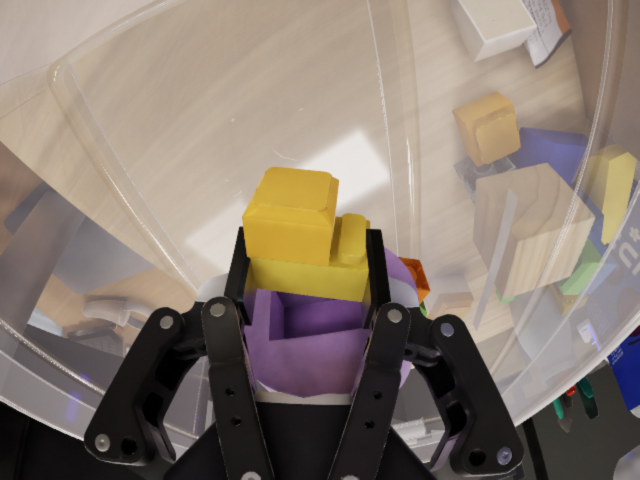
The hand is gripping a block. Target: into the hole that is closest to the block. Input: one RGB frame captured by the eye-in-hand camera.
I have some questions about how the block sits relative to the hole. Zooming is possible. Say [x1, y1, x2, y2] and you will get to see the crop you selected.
[190, 130, 420, 360]
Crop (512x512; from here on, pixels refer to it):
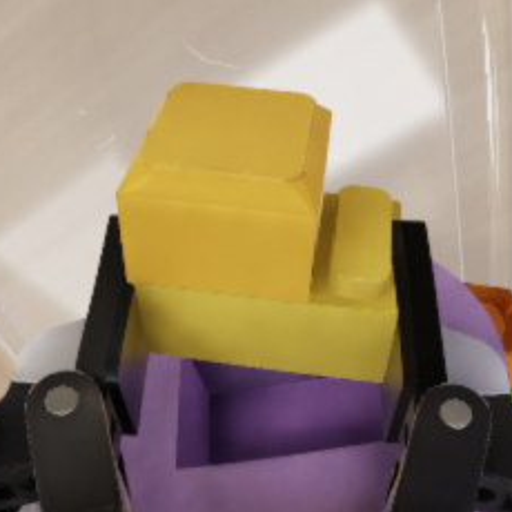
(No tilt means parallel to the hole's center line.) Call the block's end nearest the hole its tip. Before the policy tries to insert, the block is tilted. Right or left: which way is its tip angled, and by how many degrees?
Left, 15 degrees
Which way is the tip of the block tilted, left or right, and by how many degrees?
Left, 15 degrees
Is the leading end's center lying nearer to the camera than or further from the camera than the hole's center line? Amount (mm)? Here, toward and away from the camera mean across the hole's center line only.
further, 6.6 mm
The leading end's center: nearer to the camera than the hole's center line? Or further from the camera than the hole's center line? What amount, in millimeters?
further, 6.6 mm
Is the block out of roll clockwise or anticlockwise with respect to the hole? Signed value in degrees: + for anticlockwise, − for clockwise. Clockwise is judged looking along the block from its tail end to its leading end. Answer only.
-10
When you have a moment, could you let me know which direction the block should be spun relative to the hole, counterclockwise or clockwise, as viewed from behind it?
Counterclockwise
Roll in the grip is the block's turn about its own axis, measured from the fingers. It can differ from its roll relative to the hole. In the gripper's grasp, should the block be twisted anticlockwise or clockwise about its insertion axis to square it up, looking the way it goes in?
Anticlockwise
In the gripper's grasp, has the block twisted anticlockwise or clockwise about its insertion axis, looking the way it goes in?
Clockwise
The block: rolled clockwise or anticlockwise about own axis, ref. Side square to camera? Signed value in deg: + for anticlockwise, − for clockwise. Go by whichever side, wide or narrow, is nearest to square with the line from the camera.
-5
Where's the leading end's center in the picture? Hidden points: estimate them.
(270, 308)
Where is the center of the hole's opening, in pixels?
(289, 385)
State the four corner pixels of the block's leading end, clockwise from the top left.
(174, 243), (388, 269), (384, 383), (136, 351)
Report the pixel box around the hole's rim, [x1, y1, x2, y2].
[175, 306, 416, 469]
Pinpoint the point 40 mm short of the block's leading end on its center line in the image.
(279, 144)
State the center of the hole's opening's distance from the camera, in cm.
15.7 cm
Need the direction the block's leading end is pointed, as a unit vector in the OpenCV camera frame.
[-0.06, 0.75, 0.66]
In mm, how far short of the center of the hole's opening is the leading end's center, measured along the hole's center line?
18.5 mm
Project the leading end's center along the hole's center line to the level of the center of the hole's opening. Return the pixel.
(288, 360)
